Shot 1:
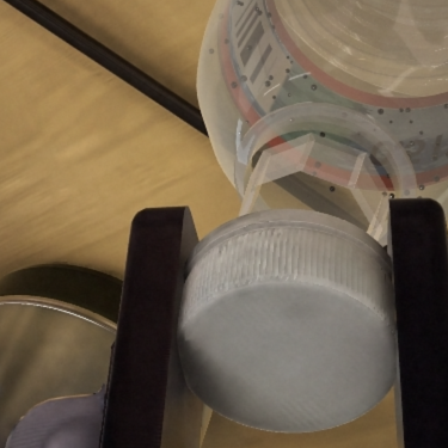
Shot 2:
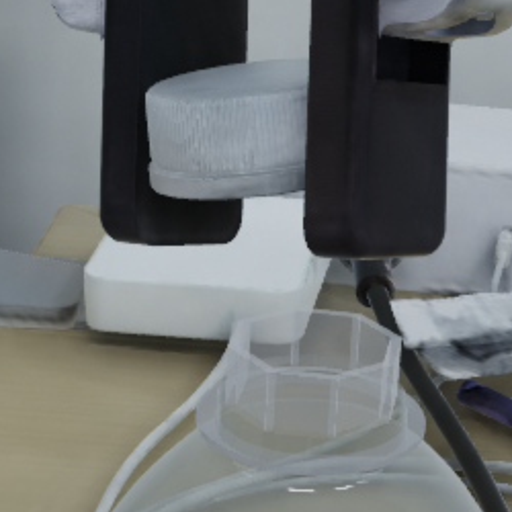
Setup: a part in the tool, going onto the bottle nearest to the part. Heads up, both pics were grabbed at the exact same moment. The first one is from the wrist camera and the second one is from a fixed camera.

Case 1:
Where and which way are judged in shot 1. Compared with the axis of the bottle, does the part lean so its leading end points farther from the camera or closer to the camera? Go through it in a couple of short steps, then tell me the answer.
Leading end at (289, 295)
10 mm back along its center line: (286, 350)
If it were straight, that would be at (269, 349)
The difference has a component of 3.1 px closer to the camera
At about 5.5 px/mm, that's 3.1 / 5.5 = 0.6 mm
Its back end leans asin(0.6 / 10) = 3° that way, so its leading end points farther from the camera
Answer: Farther
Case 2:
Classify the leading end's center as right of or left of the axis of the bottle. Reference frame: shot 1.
Right
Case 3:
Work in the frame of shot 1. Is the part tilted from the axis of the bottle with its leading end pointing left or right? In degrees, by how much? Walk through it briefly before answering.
Leading end at (289, 295)
10 mm back along its center line: (286, 350)
If it were straight, that would be at (269, 349)
The difference has a component of 16.8 px right
At about 8.26 px/mm, that's 16.8 / 8.26 = 2.0 mm
Its back end leans asin(2.0 / 10) = 12° that way, so its leading end points left
Answer: 12° left
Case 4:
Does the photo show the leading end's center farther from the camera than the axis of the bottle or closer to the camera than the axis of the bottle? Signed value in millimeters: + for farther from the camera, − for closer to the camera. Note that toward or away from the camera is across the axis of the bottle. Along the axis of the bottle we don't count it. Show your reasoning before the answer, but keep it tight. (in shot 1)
Shot 1: leading end at (289, 295), bottle at (307, 225)
Shot 2: leading end at (266, 172), bottle at (315, 341)
Let g be the gap along the axis, d the offset away from shot 1's camera, and s the offset to the right in shot 1
s ≈ 1.0 mm
In shot 1 it looks 9.3 mm out along the axis: 0.64 g + 0.77 d = 9.3
In shot 2 it looks 20.7 mm out along the axis: 0.91 g + 0.25 d + 0.32 s = 20.7
Solving: g = 24.7 mm, d = -8.5 mm
Answer: -8.5
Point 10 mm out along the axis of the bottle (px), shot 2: (320, 271)
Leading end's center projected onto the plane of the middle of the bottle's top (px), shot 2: (257, 352)
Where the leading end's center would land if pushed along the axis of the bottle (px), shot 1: (329, 186)
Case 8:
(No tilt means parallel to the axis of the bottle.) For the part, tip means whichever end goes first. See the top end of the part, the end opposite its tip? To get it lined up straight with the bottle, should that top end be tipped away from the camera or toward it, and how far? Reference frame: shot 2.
Toward the camera, 7 degrees.
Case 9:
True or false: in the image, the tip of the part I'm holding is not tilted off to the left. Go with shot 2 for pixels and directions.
True
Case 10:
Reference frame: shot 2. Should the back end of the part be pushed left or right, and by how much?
Right, 10°
